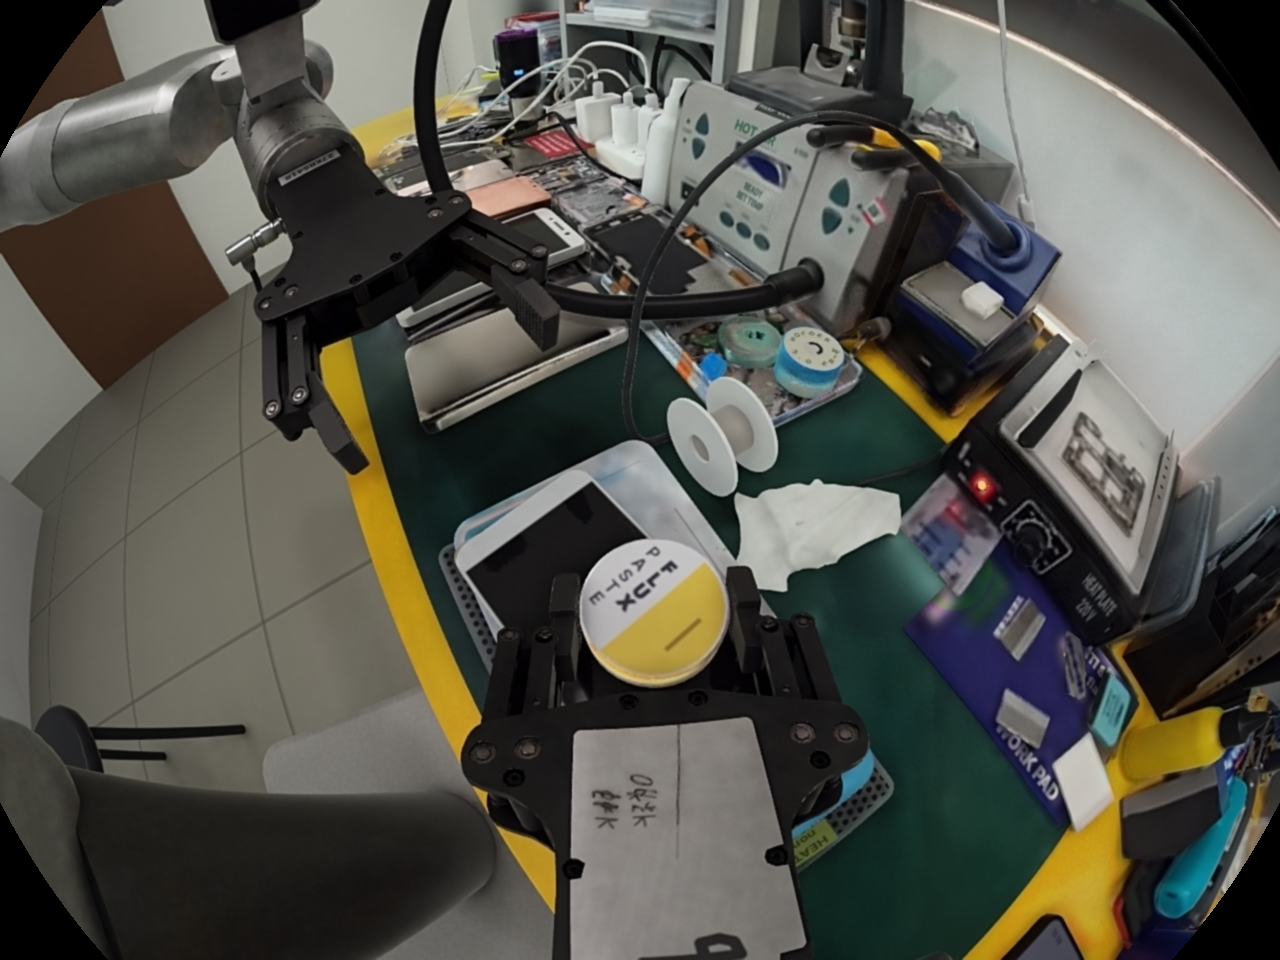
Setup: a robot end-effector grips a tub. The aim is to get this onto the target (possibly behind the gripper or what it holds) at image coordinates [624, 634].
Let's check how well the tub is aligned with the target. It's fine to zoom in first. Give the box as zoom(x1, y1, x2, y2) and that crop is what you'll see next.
zoom(340, 340, 960, 960)
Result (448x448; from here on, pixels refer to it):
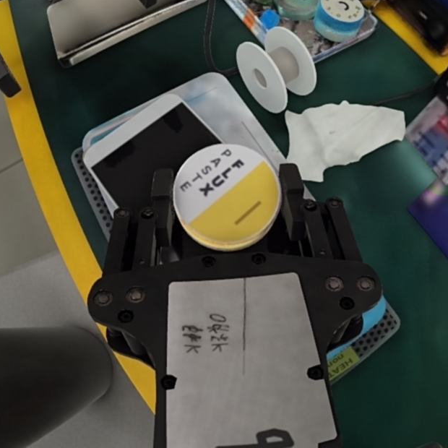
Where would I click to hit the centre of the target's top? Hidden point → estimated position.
[205, 213]
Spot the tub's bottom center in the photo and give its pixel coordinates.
[226, 202]
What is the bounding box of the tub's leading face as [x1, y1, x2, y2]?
[176, 157, 277, 251]
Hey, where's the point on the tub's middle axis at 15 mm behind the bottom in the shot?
[227, 192]
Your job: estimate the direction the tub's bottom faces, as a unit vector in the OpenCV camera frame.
[0.01, 0.56, 0.83]
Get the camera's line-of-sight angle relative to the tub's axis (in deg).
18°
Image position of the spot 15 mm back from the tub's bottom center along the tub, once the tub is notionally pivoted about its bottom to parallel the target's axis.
[227, 193]
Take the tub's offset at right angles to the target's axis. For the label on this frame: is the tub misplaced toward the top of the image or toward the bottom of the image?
Top
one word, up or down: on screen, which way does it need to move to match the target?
down
